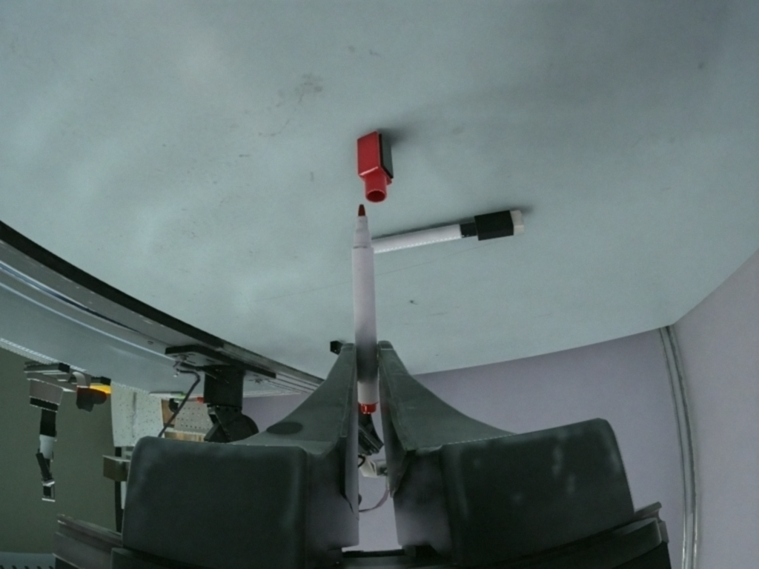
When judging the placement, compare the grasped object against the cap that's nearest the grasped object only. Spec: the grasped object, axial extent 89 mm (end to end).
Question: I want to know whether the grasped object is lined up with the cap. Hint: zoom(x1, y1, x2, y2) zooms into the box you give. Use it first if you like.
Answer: zoom(310, 160, 430, 280)
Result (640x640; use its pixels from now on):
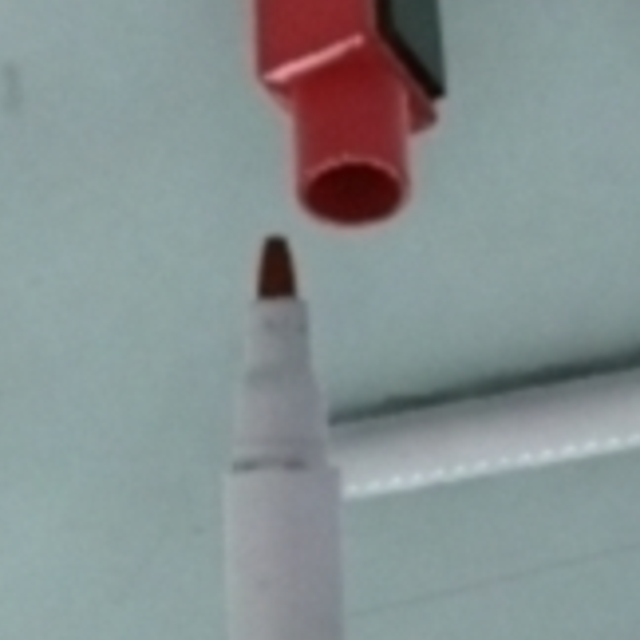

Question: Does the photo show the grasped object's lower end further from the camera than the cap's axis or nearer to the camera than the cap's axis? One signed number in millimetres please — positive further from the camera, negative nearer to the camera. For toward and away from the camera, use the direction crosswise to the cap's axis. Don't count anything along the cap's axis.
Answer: 0.4

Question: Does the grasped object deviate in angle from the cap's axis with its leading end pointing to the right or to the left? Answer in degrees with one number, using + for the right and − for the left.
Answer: 1

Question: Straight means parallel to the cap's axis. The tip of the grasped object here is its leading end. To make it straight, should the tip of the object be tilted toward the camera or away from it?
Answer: The tip should be tilted 30° away from the camera.

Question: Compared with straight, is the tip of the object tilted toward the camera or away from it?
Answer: The tip is tilted 30° toward the camera.

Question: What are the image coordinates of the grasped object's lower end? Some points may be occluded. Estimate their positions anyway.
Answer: [275, 235]

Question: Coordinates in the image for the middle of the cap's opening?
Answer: [353, 192]

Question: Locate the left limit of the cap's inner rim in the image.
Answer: [305, 194]

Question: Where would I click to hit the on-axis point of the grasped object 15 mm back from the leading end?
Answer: [281, 428]

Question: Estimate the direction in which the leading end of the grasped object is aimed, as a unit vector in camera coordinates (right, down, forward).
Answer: [-0.03, -1.00, -0.08]

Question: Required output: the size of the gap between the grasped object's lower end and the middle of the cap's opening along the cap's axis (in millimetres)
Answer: 3.6

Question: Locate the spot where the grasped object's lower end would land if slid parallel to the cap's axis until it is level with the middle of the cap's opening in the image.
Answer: [274, 199]

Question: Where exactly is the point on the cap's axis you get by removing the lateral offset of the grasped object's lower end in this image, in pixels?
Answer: [355, 228]

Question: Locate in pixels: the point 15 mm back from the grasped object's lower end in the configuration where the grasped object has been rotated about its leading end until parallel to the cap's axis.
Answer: [279, 395]
